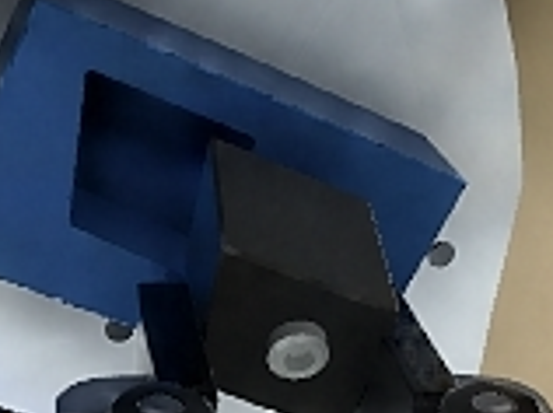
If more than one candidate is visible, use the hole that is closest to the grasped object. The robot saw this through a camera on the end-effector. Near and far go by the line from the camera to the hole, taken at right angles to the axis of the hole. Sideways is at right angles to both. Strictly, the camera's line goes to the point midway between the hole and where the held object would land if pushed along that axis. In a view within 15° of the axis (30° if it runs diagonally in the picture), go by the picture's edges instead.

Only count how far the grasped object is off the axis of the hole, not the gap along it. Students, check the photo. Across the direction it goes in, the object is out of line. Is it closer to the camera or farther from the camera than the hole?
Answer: Farther
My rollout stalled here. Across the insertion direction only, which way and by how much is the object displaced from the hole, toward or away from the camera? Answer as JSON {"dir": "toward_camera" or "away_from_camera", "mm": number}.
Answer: {"dir": "away_from_camera", "mm": 13}
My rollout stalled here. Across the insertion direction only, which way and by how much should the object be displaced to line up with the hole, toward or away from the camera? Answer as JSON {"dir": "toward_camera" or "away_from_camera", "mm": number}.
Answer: {"dir": "toward_camera", "mm": 13}
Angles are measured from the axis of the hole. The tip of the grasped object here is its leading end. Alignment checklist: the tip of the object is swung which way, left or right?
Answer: right
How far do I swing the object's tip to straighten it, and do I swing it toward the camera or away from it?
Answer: 10°, away from the camera
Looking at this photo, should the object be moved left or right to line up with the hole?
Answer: It should be moved left.
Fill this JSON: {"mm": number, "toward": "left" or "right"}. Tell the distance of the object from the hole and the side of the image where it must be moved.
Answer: {"mm": 13, "toward": "left"}
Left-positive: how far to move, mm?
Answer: 13 mm
